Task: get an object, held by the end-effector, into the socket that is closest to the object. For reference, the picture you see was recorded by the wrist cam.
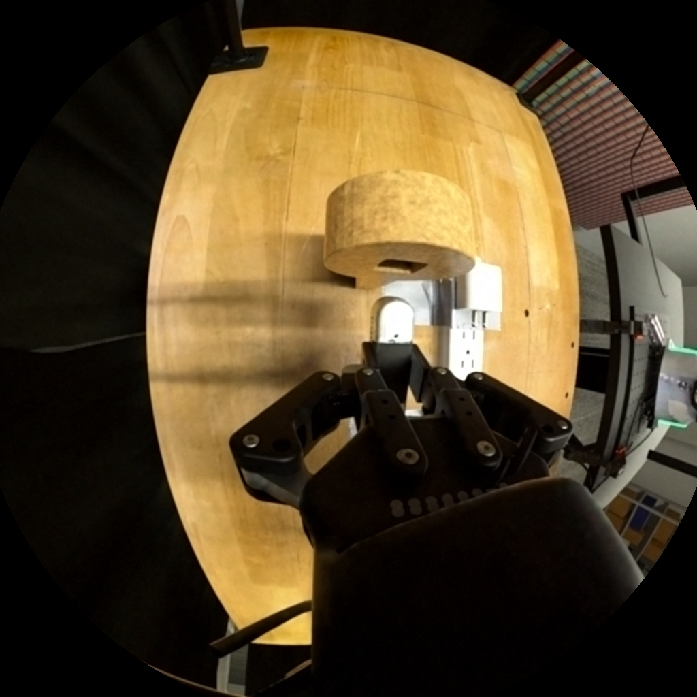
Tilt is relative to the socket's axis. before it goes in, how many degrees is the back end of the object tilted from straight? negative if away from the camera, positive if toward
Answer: -9°
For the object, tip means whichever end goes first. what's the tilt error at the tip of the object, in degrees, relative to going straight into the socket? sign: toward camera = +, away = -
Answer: +9°
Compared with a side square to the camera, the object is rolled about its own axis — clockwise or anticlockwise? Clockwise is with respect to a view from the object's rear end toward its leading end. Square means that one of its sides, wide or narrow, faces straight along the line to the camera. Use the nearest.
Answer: Clockwise
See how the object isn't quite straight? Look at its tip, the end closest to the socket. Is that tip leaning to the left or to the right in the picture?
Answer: Right
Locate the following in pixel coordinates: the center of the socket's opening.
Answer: (400, 266)
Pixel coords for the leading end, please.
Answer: (392, 296)
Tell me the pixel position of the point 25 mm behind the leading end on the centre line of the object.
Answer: (390, 337)
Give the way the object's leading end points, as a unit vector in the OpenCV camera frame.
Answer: [0.03, -0.97, -0.23]
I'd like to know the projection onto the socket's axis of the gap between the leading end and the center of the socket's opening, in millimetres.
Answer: 18.3
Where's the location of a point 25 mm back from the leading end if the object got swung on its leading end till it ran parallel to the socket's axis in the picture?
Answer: (392, 338)
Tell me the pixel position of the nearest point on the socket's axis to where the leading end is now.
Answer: (400, 296)
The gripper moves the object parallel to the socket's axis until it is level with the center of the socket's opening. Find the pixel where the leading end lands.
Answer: (392, 266)
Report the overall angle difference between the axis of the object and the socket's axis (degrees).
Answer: 9
